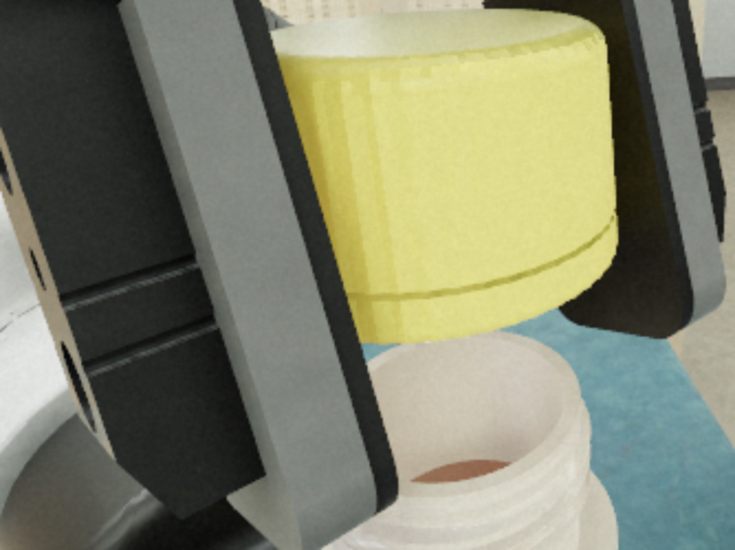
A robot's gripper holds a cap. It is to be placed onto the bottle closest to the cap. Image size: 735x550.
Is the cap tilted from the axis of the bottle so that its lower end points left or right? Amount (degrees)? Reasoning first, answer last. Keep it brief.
Lower end at (452, 258)
20 mm back along its center line: (426, 44)
If it were straight, that would be at (439, 48)
The difference has a component of 12.3 px left
At about 12.35 px/mm, that's 12.3 / 12.35 = 1.0 mm
Its top leans asin(1.0 / 20) = 3° that way, so its lower end points right
=> 3° right
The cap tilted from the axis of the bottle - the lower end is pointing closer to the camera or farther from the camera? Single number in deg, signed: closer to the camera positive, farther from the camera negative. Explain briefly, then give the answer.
If it were straight, the cap would be seen about 61° from end-on
It's seen about 66° from end-on
Its top leans 66 - 61 = 5° farther from the camera, so its lower end points closer to the camera
=> +5
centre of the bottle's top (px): (457, 400)
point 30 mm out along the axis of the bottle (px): (439, 119)
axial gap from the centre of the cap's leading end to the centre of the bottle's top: 16.4 mm
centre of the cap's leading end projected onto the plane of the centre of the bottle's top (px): (460, 401)
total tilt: 5°
